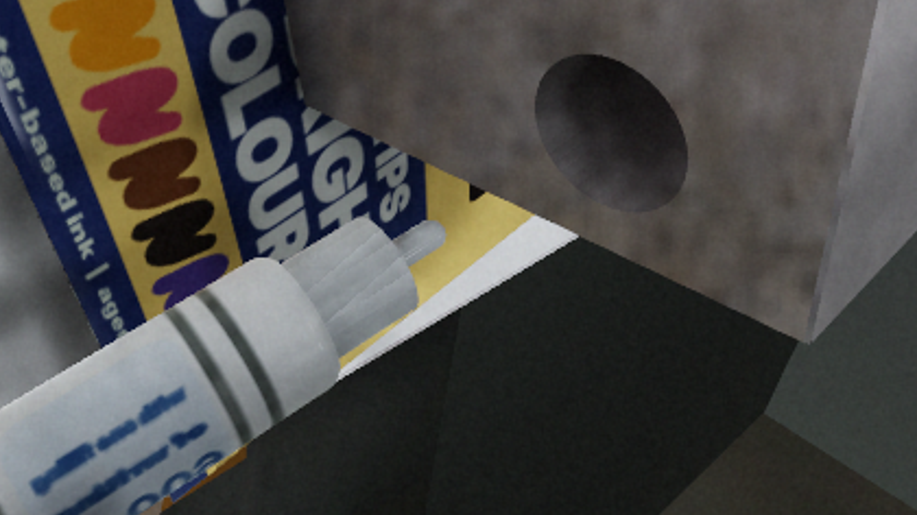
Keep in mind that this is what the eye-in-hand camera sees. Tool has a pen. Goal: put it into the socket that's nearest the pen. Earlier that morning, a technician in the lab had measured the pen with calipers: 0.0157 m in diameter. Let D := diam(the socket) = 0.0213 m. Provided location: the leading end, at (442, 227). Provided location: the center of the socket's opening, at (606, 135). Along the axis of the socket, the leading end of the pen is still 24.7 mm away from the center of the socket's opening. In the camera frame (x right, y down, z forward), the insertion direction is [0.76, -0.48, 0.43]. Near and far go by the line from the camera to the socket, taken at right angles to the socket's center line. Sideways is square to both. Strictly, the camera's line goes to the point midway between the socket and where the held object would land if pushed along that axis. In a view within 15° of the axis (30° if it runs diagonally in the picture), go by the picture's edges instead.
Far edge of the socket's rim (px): (558, 169)
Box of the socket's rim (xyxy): [534, 53, 687, 212]
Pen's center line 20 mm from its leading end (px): (293, 321)
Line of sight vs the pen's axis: 67°
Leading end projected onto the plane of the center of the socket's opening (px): (581, 128)
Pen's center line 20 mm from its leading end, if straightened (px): (305, 324)
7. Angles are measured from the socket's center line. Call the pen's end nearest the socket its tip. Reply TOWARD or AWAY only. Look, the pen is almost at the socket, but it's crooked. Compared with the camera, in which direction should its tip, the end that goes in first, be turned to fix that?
AWAY
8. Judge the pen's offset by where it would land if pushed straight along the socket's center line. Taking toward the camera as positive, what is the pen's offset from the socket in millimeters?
-2.6 mm
